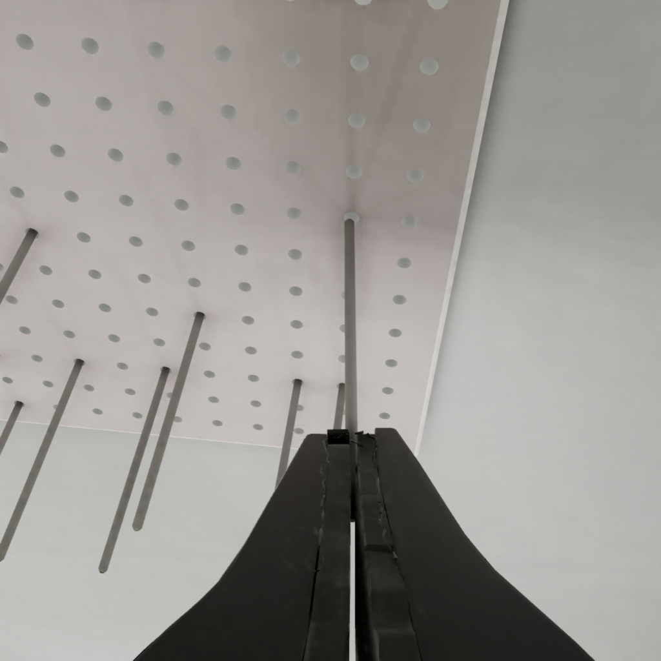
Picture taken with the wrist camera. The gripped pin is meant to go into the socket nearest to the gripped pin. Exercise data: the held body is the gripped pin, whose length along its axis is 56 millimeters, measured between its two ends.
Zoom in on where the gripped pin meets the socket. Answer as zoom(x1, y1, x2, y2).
zoom(250, 180, 440, 370)
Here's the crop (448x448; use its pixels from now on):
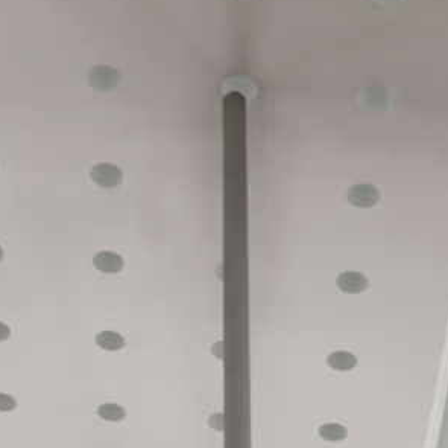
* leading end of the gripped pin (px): x=234, y=95
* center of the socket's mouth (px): x=238, y=88
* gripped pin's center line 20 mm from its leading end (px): x=236, y=302
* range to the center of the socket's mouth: 13.5 cm
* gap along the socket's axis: 0.8 mm
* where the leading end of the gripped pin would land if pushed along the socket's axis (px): x=235, y=88
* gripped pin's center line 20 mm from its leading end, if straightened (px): x=203, y=299
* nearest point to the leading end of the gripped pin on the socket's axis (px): x=237, y=96
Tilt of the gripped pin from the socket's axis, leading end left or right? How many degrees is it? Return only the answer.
6.1° left
